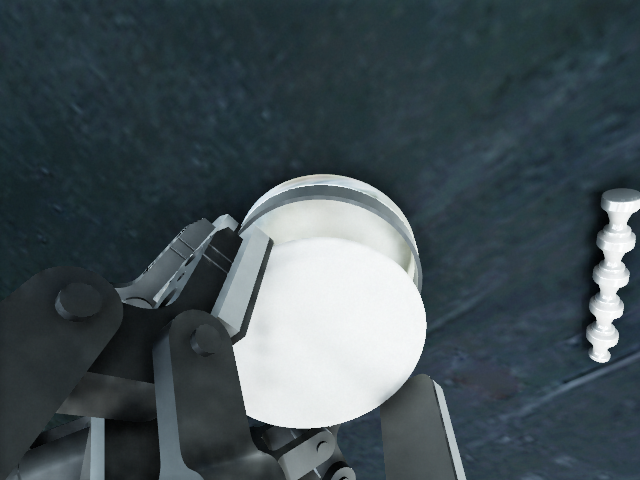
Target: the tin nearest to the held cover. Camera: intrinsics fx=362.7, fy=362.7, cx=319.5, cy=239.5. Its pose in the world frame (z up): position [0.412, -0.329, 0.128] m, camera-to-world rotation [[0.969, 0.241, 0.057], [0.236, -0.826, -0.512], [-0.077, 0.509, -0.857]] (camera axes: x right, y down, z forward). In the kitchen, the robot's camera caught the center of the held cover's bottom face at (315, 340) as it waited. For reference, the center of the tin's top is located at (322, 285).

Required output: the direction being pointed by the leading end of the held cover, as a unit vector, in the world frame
[-0.15, -0.19, -0.97]
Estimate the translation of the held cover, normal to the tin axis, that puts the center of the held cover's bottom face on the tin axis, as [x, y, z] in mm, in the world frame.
[-0.6, 5.2, 0.0]
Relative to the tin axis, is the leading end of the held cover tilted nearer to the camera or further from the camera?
further
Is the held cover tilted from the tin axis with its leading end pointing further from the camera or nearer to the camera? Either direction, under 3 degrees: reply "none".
further
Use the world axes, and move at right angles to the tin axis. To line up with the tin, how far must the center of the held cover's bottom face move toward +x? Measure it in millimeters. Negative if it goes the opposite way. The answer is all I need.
-0.6
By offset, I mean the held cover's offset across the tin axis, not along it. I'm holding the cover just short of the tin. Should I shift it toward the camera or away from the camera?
I should shift it toward the camera.
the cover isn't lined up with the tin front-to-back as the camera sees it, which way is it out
back, away from the camera
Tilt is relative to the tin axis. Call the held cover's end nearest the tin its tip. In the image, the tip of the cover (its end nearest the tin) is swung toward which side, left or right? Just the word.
left
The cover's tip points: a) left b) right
a
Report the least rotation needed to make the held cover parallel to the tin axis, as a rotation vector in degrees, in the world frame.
[11, -9, 0]
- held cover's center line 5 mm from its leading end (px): (317, 350)
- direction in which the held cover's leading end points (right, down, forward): [-0.12, -0.37, 0.92]
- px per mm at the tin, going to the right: 2.7
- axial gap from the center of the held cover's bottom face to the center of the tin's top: 22.4 mm
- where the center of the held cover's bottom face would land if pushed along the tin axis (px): (320, 296)
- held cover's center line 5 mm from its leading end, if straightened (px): (314, 351)
